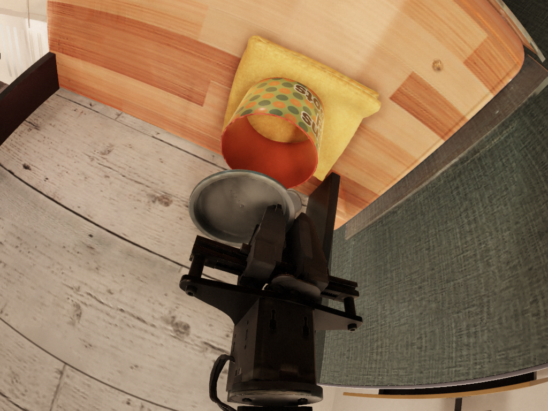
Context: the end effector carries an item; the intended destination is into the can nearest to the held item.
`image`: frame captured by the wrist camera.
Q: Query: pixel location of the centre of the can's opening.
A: (267, 155)
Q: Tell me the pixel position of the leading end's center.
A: (242, 207)
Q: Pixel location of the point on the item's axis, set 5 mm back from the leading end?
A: (241, 212)
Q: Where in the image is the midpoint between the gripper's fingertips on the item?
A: (282, 221)
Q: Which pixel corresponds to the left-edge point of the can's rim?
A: (222, 139)
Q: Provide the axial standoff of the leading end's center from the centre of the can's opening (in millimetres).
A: 28.7
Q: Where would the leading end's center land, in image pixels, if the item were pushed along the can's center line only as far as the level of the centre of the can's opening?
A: (254, 174)
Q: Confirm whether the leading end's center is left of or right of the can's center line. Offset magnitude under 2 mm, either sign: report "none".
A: Left
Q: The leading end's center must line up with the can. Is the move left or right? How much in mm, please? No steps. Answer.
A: 4.0 mm right
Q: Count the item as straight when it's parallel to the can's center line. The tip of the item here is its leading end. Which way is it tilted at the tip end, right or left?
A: left
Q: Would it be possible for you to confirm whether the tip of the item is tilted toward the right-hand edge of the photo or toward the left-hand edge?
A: It is tilted toward the left-hand edge.
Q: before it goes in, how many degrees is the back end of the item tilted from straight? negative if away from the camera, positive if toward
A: +11.7°
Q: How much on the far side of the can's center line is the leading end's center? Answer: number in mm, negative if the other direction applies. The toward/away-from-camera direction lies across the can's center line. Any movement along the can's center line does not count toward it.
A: +21.6
